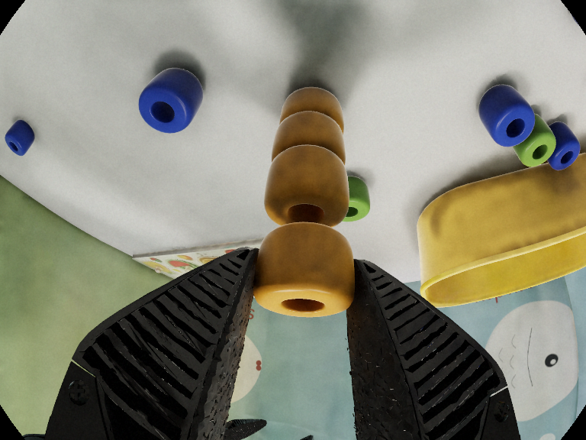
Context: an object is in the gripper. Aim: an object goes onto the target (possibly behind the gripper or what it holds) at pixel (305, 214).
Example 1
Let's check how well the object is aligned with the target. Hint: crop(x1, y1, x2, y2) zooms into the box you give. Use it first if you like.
crop(220, 110, 430, 320)
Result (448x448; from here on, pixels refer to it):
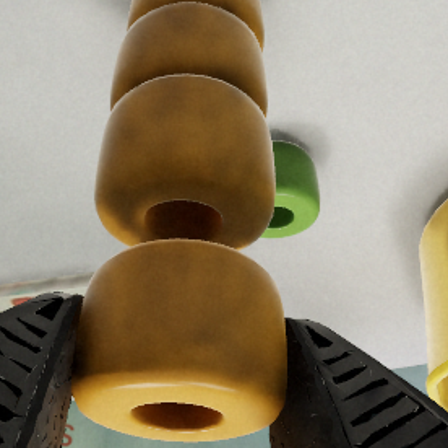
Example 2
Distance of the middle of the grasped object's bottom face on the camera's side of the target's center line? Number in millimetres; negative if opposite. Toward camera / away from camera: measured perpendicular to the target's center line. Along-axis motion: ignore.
-2.2
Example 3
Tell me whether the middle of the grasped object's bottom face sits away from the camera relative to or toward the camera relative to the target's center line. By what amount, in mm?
2.2 mm away
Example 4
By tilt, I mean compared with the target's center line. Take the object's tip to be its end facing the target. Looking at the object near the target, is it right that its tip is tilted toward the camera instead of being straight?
No
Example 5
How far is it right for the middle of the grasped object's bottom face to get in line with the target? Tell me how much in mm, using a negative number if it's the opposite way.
-0.7
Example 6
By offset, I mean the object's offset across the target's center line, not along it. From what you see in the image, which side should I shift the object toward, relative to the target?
The left
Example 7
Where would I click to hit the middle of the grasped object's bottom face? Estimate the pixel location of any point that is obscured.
x=184, y=290
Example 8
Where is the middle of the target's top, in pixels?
x=183, y=223
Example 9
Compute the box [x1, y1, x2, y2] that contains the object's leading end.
[92, 233, 276, 332]
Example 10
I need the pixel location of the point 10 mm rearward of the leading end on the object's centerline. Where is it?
x=180, y=353
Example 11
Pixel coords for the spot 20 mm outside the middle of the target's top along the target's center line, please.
x=175, y=354
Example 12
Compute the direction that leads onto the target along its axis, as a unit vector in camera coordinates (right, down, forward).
[0.07, -0.86, 0.50]
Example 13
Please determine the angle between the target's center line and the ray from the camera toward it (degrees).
58.7
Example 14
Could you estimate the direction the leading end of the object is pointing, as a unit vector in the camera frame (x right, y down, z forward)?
[0.08, -0.79, 0.61]
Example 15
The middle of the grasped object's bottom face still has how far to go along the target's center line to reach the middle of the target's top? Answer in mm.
9.8 mm
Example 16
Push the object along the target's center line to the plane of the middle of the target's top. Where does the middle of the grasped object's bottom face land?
x=187, y=231
